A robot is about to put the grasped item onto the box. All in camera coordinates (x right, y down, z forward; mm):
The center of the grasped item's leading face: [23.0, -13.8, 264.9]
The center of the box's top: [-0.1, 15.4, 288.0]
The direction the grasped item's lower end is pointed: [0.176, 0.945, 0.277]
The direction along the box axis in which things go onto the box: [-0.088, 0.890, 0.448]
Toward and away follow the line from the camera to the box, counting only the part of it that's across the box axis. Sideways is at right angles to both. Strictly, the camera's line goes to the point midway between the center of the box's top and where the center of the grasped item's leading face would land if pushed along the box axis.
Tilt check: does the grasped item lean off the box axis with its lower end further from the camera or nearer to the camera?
Nearer
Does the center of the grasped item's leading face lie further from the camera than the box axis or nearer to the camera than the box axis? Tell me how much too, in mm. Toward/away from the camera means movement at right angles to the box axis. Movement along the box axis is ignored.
6 mm nearer
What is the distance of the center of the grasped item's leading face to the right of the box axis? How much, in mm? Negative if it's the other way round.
20
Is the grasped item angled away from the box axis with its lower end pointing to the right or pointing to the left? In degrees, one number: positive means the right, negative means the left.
16
